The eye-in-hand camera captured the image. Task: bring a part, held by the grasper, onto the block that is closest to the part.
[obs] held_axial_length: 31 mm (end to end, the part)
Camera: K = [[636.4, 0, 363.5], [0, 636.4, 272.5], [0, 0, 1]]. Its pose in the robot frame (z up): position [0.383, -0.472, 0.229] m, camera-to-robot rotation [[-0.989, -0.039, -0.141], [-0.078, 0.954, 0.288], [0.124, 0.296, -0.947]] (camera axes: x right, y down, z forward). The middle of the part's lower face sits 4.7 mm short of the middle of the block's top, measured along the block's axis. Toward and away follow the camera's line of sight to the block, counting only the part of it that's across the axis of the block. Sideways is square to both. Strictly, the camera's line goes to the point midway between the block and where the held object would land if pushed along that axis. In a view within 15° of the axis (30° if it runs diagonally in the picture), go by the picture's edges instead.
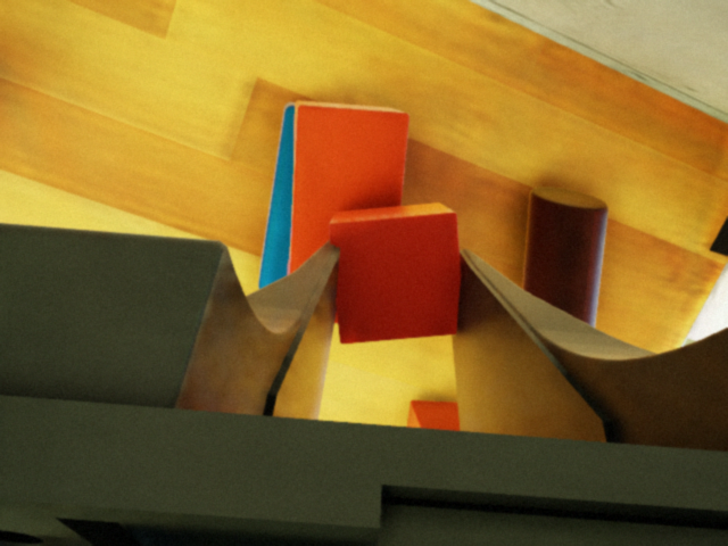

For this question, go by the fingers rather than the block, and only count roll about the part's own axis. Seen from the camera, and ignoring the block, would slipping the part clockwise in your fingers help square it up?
Yes

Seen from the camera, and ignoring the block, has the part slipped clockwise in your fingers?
No

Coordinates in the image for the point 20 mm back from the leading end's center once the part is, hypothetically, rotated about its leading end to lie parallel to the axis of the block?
(405, 280)

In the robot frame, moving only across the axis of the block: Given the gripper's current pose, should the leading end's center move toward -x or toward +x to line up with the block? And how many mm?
12.4 mm +x

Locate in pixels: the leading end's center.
(391, 258)

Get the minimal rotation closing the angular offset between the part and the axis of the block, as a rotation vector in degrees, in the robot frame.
[-7, -8, 0]

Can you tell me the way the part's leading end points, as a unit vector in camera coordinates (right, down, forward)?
[0.00, -0.17, 0.99]

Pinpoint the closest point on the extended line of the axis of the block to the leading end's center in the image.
(348, 226)

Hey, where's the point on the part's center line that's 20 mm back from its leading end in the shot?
(395, 270)

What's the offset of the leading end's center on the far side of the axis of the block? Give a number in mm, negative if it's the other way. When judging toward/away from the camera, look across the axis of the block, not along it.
13.5

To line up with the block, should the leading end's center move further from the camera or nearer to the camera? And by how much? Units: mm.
13.5 mm nearer

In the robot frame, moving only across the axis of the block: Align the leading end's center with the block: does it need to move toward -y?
Yes

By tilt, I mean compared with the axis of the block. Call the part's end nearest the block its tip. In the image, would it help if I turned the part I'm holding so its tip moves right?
No

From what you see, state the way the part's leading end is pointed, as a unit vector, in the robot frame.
[-0.13, 0.12, -0.98]

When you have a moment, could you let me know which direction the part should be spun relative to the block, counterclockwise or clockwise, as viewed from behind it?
Clockwise

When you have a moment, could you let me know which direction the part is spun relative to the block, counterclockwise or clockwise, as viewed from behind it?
Counterclockwise

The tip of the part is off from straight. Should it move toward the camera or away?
toward

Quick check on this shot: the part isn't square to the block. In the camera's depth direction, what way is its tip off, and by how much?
Away from the camera, 10°

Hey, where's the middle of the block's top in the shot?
(346, 222)

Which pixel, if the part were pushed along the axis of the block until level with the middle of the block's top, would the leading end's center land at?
(388, 253)

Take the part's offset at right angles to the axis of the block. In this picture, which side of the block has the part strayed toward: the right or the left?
It has strayed toward the right.

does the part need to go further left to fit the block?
yes

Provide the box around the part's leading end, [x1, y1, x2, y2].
[334, 202, 447, 312]

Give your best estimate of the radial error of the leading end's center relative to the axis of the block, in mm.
14.9
